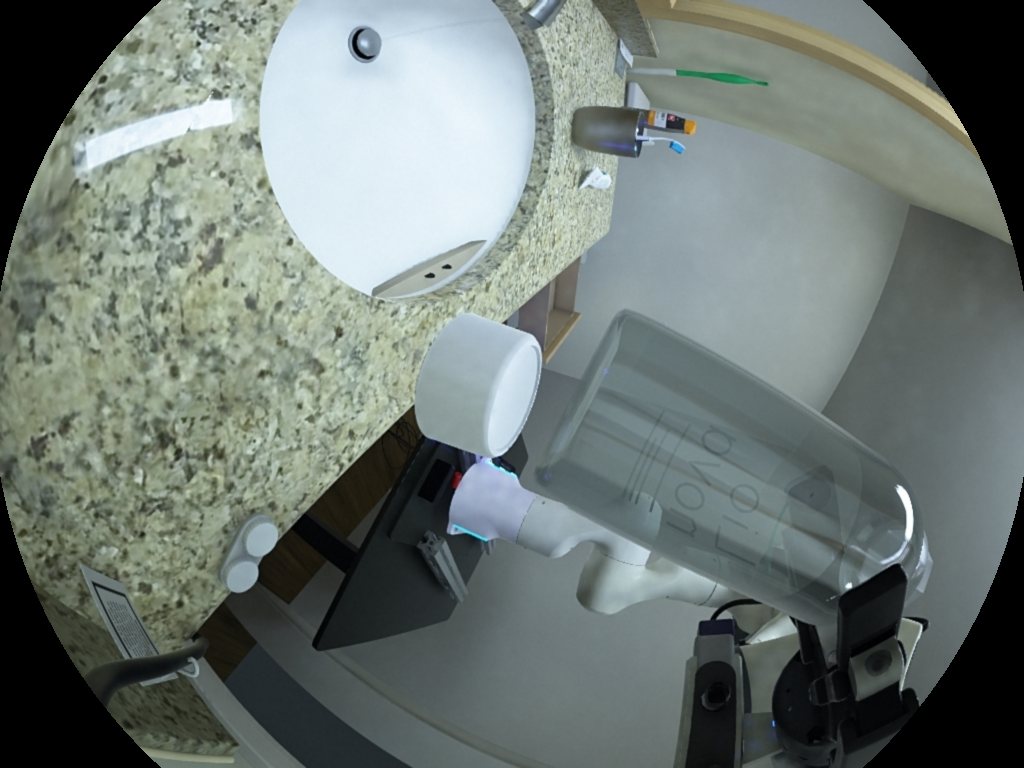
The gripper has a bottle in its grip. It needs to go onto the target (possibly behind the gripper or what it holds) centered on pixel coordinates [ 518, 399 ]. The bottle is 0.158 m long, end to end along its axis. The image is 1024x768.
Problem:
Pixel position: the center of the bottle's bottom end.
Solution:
(577, 394)

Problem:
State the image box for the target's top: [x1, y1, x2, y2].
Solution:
[486, 338, 542, 459]

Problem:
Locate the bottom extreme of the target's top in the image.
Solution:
(497, 459)

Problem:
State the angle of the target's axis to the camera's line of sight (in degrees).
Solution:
73°

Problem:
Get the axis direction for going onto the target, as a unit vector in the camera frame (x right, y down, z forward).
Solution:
[-0.90, -0.30, 0.33]

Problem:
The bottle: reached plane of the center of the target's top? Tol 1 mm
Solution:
No

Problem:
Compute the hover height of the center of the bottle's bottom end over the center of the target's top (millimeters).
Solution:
13 mm

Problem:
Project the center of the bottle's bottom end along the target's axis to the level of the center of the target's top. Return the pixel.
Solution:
(535, 381)

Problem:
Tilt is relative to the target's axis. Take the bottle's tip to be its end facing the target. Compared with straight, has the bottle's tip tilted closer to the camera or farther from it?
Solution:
Closer to the camera.

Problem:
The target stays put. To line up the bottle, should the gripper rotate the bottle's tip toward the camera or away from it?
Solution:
Rotate the tip 6° away from the camera.

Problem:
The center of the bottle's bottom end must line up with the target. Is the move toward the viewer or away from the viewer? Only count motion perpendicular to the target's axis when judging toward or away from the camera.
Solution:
Toward

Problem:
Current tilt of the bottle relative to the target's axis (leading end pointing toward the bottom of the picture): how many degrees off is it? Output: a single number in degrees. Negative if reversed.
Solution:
-9

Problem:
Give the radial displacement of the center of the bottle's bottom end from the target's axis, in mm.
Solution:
12 mm
